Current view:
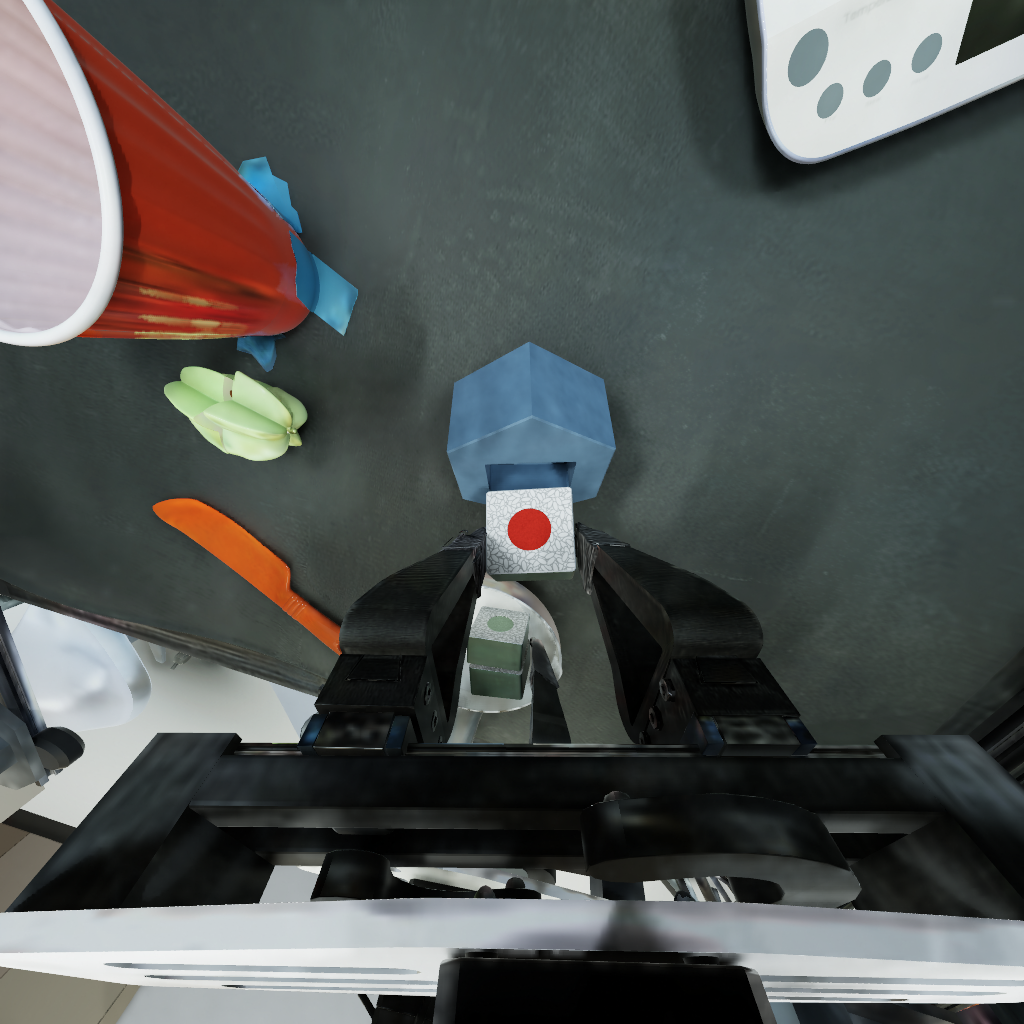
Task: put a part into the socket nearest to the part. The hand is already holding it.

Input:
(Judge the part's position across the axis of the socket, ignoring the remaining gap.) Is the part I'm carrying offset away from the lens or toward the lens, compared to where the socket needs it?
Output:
It's offset away from the lens.
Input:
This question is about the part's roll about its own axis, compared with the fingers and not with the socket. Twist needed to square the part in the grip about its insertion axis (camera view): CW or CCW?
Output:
CW
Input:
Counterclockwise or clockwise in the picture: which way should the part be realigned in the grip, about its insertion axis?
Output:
clockwise
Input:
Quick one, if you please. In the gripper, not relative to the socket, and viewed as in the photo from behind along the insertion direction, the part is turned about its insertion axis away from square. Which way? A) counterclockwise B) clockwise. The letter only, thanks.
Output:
A
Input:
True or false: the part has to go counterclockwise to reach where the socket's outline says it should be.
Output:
False.
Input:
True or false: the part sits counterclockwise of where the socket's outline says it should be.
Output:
True.
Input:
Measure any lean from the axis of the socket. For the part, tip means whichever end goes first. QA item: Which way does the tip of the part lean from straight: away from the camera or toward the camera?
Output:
The tip leans 6° toward the camera.
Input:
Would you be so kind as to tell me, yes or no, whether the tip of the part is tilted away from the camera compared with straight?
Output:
No
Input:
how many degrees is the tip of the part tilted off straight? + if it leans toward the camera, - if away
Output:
+6°
